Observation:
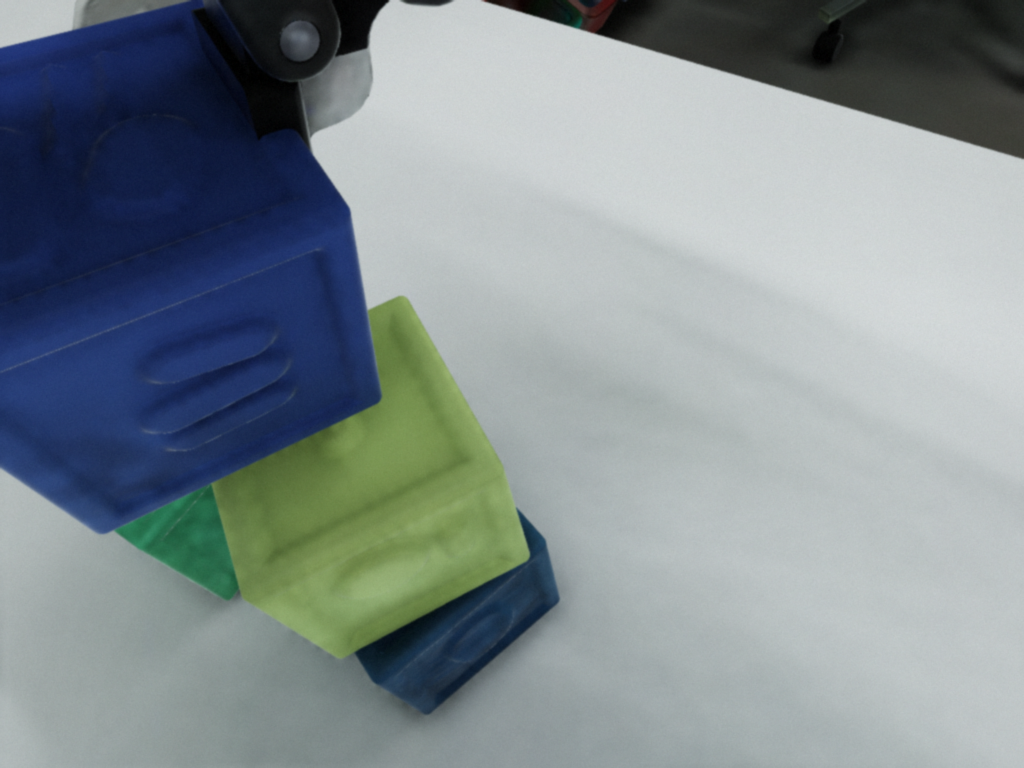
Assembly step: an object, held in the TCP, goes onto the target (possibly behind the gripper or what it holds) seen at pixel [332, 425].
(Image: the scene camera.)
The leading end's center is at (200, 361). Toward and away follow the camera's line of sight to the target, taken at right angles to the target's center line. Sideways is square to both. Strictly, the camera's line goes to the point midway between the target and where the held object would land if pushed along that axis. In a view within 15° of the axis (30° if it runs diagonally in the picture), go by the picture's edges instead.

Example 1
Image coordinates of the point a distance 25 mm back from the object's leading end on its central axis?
(152, 281)
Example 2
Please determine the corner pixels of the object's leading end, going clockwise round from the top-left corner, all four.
(20, 319), (278, 224), (385, 403), (97, 542)
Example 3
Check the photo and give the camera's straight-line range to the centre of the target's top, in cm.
14.6 cm
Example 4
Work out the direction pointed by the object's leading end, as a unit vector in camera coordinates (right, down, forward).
[-0.07, 0.50, 0.86]
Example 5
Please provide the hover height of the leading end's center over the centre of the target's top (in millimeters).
15.4
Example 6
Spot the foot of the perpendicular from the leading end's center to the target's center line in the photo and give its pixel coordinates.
(304, 385)
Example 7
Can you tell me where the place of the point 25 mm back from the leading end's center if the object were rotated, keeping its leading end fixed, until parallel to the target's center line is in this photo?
(125, 275)
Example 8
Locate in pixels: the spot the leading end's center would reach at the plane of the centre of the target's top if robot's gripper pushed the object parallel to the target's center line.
(236, 401)
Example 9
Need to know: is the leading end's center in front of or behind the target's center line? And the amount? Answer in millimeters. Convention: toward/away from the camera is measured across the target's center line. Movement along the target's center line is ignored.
20.7 mm behind
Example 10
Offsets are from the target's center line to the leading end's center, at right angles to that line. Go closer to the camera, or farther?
Closer.
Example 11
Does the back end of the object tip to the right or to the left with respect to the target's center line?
right
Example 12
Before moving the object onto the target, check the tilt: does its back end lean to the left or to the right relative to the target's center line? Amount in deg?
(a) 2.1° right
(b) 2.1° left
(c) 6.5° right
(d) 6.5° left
c
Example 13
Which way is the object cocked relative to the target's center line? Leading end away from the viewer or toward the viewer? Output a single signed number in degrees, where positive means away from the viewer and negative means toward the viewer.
9.6
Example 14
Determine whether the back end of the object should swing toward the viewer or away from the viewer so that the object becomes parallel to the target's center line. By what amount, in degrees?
9.6° away
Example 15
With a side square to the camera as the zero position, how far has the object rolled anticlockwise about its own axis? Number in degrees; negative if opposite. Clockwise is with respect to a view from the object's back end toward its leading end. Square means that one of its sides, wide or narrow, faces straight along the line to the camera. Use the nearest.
-4.6
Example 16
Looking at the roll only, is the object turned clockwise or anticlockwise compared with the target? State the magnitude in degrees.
5.3° anticlockwise
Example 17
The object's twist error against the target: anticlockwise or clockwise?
The twist error is anticlockwise.
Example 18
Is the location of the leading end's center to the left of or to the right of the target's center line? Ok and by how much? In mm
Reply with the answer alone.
12.4 mm left
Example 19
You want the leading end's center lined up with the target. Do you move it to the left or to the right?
right
